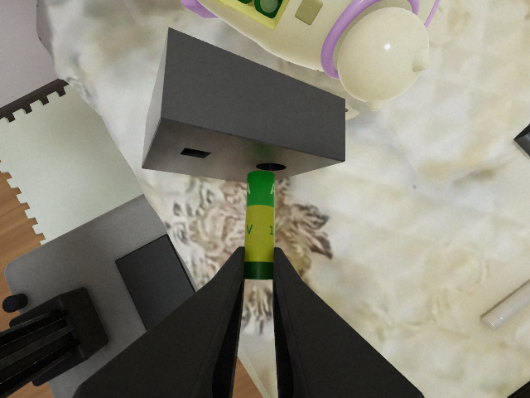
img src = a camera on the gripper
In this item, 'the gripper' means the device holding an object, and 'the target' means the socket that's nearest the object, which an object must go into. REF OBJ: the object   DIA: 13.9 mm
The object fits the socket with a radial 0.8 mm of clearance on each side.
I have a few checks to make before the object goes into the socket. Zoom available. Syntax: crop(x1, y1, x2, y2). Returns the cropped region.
crop(190, 140, 340, 290)
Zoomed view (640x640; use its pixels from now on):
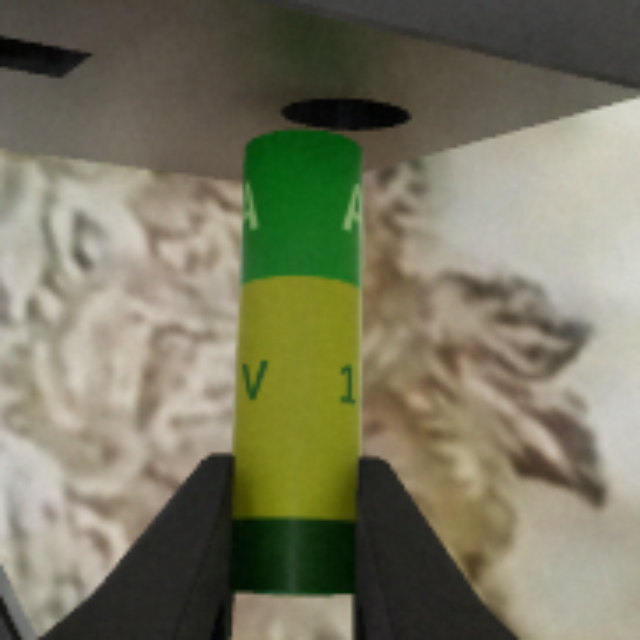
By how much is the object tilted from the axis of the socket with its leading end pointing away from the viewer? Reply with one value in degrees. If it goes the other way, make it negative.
11
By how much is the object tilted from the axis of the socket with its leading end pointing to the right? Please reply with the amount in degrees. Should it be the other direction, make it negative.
-1
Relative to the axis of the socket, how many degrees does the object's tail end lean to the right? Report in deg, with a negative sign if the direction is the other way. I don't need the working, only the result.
1
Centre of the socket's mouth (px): (345, 115)
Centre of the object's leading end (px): (304, 142)
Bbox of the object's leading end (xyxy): [245, 117, 363, 164]
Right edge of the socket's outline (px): (410, 117)
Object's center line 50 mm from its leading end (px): (292, 589)
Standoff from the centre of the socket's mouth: 4.0 mm
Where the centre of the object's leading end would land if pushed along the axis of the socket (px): (305, 109)
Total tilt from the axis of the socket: 11°
